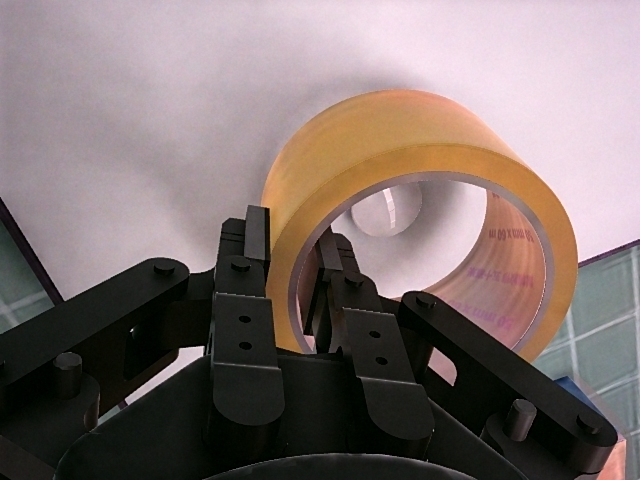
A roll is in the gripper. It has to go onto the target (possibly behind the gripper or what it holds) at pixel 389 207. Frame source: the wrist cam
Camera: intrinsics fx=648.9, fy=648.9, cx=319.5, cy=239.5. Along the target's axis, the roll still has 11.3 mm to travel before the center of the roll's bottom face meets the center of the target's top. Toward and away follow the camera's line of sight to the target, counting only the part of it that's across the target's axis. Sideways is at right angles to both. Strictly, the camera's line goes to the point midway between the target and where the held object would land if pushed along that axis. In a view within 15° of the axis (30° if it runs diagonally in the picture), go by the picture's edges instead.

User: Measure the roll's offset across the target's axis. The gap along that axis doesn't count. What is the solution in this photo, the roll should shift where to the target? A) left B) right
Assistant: B

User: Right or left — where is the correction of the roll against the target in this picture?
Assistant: Right

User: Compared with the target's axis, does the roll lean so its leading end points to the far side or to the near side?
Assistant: Far side

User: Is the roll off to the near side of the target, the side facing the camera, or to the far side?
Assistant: near

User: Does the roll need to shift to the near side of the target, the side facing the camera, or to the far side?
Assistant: far

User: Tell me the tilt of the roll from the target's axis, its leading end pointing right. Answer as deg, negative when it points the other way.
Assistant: +7
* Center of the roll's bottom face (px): (388, 214)
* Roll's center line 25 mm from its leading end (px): (401, 246)
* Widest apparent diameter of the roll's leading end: 257 px
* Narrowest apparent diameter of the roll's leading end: 226 px
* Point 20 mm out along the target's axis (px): (408, 230)
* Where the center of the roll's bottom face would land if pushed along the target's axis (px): (378, 202)
